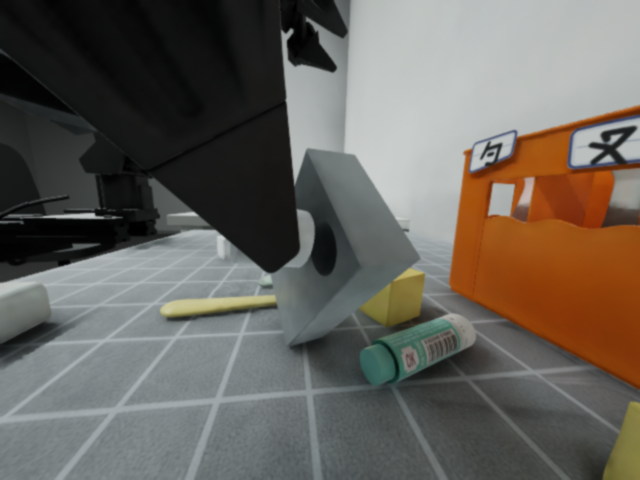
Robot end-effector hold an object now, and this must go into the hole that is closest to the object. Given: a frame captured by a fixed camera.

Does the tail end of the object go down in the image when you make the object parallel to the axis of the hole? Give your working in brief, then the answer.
Leading end at [301, 239]
10 mm back along its center line: [272, 235]
If it were straight, that would be at [272, 241]
The difference has a component of 5.7 px up in the image
At about 3.14 px/mm, that's 5.7 / 3.14 = 1.8 mm
Its tail end leans asin(1.8 / 10) = 10° that way, so its leading end points down in the image
So: yes

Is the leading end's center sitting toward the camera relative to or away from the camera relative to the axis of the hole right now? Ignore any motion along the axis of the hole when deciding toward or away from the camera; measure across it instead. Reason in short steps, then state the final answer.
Leading end at [301, 239], hole at [321, 248]
Gap along the axis ≈ 9.0 mm
Pushed straight in, it lands at [324, 237]
Its miss has a component of 3.3 px toward the camera
Scale that way ≈ 1.28 px/mm
Offset = 3.3 / 1.28 = 2.6 mm
So: toward

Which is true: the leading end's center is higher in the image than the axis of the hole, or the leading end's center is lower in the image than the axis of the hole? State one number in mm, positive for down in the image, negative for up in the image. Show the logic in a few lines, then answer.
Leading end at [301, 239], hole at [321, 248]
Gap along the axis ≈ 9.0 mm
Pushed straight in, it lands at [324, 237]
Its miss has a component of 10.1 px up in the image
Scale that way ≈ 2.76 px/mm
Offset = 10.1 / 2.76 = 3.7 mm
So: -3.7

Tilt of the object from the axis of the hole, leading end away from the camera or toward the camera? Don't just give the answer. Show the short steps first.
Leading end at [301, 239]
10 mm back along its center line: [272, 235]
If it were straight, that would be at [272, 241]
The difference has a component of 0.4 px toward the camera
At about 0.83 px/mm, that's 0.4 / 0.83 = 0.5 mm
Its tail end leans asin(0.5 / 10) = 3° that way, so its leading end points away from the camera
So: away

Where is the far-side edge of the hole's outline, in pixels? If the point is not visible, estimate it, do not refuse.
[310, 248]

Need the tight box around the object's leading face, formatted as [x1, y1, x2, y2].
[289, 211, 315, 267]

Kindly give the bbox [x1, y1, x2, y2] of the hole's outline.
[310, 220, 336, 276]

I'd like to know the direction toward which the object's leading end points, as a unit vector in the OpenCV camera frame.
[0.87, 0.13, 0.48]
